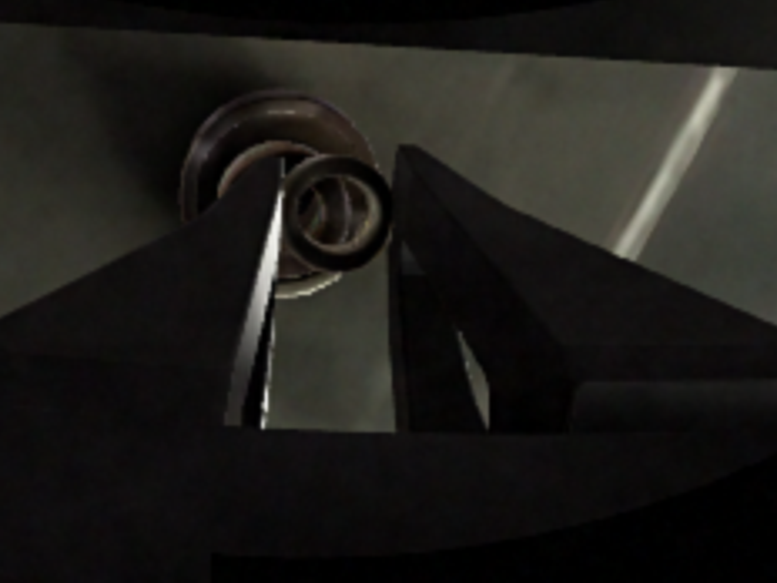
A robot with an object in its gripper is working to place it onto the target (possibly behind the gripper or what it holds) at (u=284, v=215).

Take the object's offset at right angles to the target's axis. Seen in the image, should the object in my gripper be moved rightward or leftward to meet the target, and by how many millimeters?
Leftward, 6.7 mm

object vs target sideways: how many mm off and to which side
6.7 mm, right

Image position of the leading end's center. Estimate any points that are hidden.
(332, 210)

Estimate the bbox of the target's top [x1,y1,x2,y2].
[216, 149, 351, 279]

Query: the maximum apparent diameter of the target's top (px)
135 px

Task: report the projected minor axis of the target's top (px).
129 px

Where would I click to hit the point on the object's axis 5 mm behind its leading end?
(334, 212)

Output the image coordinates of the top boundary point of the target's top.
(283, 148)

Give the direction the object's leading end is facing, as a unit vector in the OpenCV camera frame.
[-0.06, 0.10, 0.99]

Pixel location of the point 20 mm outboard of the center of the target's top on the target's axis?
(294, 250)

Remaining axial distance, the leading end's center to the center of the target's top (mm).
Can't tell exactly when looking along the axis: probably 0 to 14 mm. A side view would settle it.

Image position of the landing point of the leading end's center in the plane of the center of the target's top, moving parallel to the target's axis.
(331, 207)
